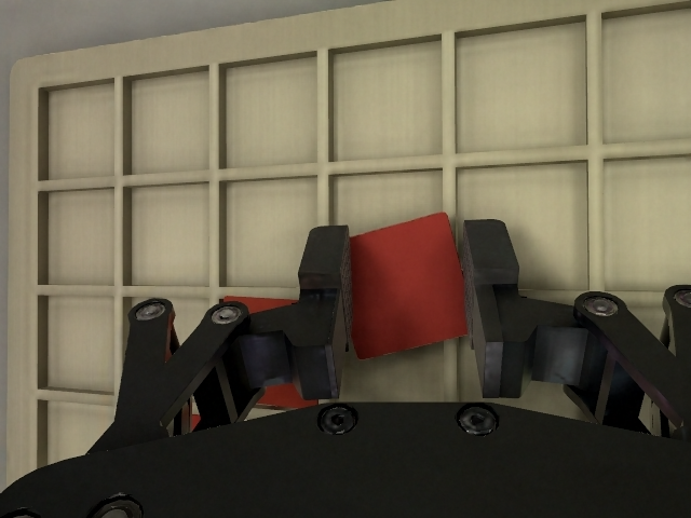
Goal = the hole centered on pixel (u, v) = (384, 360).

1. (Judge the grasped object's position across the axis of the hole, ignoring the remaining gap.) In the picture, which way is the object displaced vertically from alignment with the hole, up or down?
Up

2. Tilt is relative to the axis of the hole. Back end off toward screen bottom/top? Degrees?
Toward screen bottom, 7°

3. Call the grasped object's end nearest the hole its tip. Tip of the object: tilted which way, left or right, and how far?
12° to the left

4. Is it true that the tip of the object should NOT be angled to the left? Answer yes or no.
yes

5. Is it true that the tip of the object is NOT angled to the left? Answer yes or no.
no

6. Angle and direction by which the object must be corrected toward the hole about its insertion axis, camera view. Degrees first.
14° clockwise

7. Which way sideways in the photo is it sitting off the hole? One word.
right

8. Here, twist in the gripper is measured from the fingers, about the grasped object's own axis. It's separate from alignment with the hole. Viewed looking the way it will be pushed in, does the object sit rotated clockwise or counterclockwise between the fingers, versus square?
counterclockwise

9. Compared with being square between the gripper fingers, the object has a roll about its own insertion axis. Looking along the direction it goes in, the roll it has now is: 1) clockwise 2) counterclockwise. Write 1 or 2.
2
